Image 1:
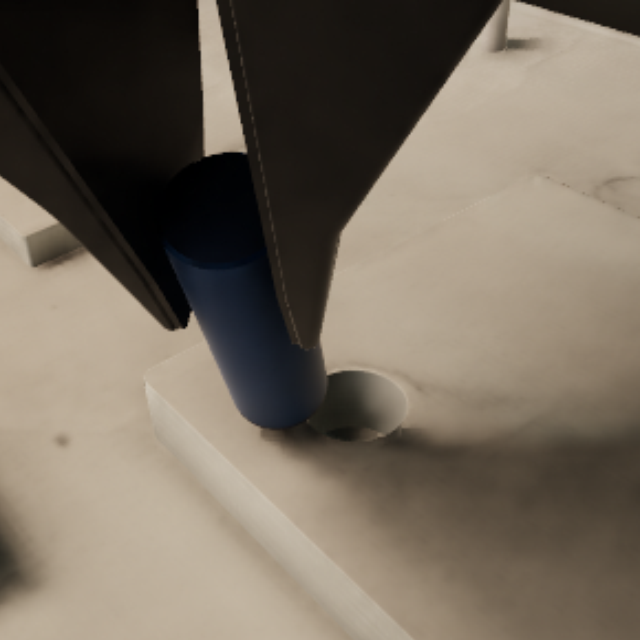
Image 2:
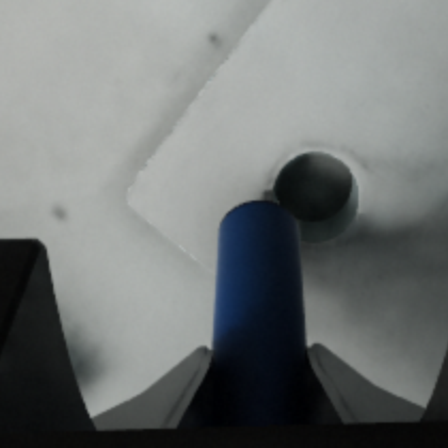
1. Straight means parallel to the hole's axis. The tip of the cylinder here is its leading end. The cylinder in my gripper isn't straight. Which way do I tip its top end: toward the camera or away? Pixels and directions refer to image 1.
Away from the camera.
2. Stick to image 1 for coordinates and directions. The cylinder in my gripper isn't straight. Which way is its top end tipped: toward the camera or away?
Toward the camera.
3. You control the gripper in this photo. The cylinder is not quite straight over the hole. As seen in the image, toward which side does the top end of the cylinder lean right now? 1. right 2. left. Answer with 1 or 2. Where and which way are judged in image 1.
2
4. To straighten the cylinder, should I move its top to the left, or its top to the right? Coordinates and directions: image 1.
Top to the right
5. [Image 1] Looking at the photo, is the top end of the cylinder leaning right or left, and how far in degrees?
Left, 4.4°
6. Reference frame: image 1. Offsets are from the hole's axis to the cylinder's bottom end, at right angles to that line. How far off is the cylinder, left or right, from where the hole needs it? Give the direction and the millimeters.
12 mm left
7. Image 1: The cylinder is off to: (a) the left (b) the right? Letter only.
a
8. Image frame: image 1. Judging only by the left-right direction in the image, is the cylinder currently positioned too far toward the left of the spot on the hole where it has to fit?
Yes
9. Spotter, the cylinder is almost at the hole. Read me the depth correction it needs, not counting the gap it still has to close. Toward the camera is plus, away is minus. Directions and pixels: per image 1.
-2 mm
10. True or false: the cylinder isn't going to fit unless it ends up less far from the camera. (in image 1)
False
